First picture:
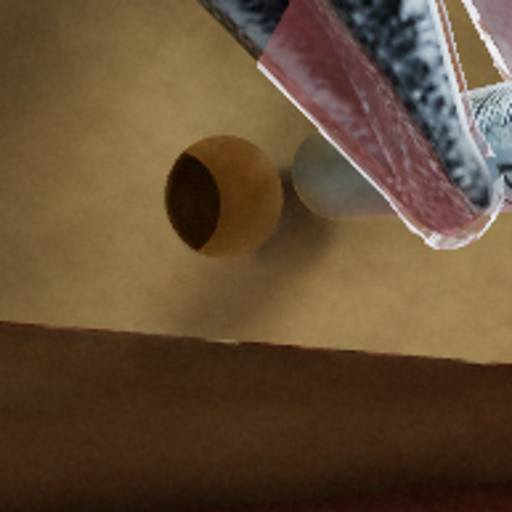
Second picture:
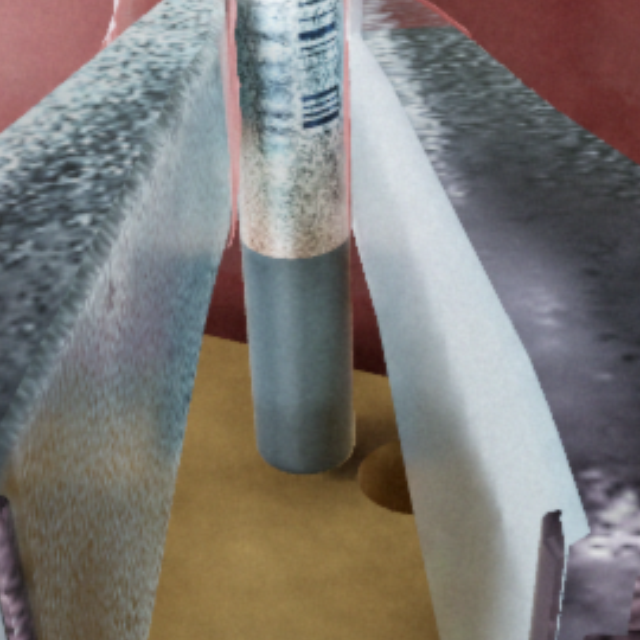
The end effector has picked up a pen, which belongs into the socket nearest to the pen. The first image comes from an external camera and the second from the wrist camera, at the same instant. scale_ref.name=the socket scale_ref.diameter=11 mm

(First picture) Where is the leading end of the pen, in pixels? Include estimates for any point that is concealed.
[335, 171]
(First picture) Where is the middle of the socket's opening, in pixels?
[224, 196]
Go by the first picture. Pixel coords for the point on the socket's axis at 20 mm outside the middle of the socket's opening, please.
[299, 186]
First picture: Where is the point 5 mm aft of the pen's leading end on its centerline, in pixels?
[353, 169]
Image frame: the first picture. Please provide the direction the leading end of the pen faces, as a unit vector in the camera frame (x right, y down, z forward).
[-0.29, 0.06, 0.95]
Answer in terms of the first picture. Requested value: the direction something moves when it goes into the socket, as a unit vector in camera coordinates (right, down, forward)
[-0.31, 0.07, 0.95]
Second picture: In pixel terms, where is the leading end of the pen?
[305, 449]
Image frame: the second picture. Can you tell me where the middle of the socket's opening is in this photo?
[421, 475]
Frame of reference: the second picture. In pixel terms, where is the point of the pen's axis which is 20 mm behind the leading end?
[296, 254]
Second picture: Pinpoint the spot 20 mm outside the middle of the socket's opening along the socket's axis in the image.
[412, 279]
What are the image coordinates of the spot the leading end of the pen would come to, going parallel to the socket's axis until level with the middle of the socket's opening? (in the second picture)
[307, 469]
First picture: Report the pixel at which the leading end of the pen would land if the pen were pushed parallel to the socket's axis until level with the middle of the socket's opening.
[326, 173]
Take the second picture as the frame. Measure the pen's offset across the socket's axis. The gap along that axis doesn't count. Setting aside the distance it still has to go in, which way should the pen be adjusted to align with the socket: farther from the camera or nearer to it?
Nearer
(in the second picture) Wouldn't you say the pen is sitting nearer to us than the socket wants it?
No
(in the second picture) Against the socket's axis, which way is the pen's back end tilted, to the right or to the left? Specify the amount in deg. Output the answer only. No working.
1.3° right
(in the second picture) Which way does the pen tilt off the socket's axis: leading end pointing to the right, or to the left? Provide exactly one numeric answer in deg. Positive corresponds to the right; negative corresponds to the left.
-1.3
